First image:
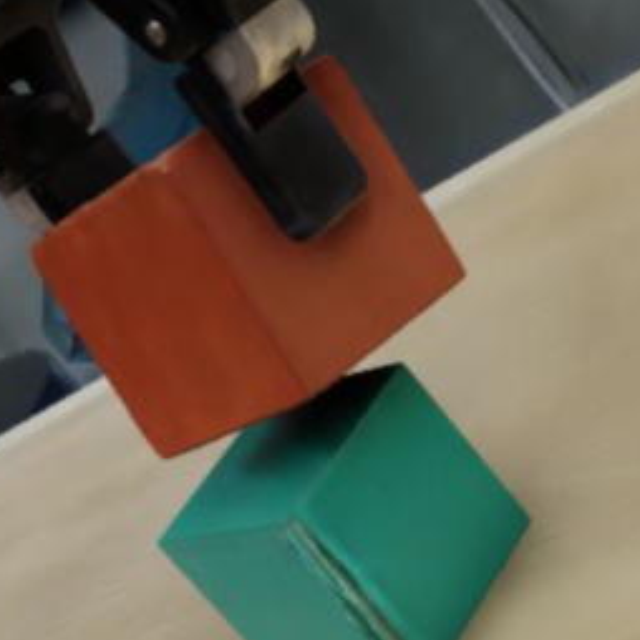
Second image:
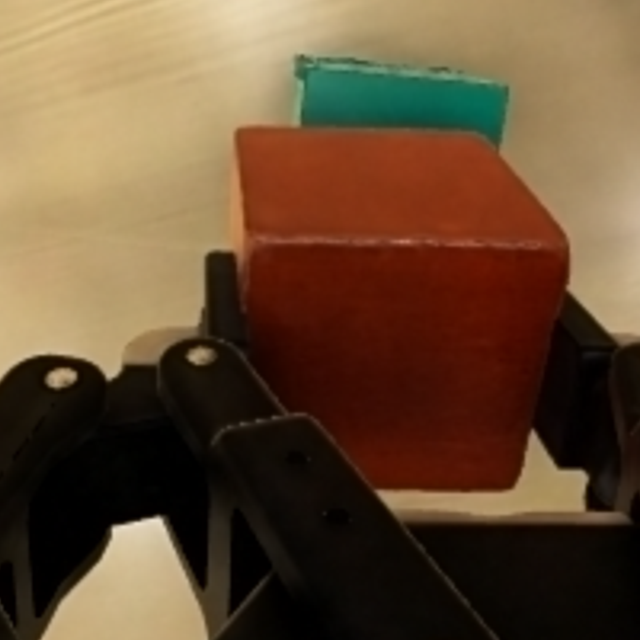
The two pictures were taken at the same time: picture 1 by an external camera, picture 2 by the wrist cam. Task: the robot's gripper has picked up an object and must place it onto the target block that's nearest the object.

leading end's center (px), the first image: (314, 371)
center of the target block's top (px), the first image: (277, 452)
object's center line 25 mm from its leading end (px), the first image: (245, 262)
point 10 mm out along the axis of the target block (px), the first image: (245, 416)
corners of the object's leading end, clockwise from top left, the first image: (161, 465), (315, 346), (471, 275), (311, 401)
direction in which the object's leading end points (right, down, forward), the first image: [0.53, 0.84, 0.12]
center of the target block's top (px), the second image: (390, 175)
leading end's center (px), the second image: (345, 235)
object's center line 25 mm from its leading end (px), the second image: (366, 296)
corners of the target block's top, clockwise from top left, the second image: (299, 64), (512, 84), (479, 283), (277, 260)
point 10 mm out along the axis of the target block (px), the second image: (397, 182)
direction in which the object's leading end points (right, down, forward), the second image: [0.00, -0.42, 0.91]
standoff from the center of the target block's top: 8.1 mm
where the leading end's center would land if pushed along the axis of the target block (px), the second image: (341, 226)
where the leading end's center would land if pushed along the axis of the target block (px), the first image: (339, 401)

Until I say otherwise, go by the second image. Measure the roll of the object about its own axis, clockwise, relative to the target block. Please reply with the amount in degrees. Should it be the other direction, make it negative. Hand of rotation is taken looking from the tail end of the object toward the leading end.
-4

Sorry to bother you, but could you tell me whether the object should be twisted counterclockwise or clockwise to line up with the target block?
Clockwise

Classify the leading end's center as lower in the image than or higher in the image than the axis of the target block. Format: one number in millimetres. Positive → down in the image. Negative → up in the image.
11.9

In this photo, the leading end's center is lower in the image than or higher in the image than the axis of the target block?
lower

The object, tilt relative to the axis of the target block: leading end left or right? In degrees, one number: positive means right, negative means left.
-4

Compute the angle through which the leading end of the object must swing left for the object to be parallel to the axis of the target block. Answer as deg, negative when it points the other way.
-4

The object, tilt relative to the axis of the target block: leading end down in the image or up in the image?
up

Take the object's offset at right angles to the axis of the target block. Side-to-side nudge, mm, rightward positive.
10.4 mm

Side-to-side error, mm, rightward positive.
-10.4 mm
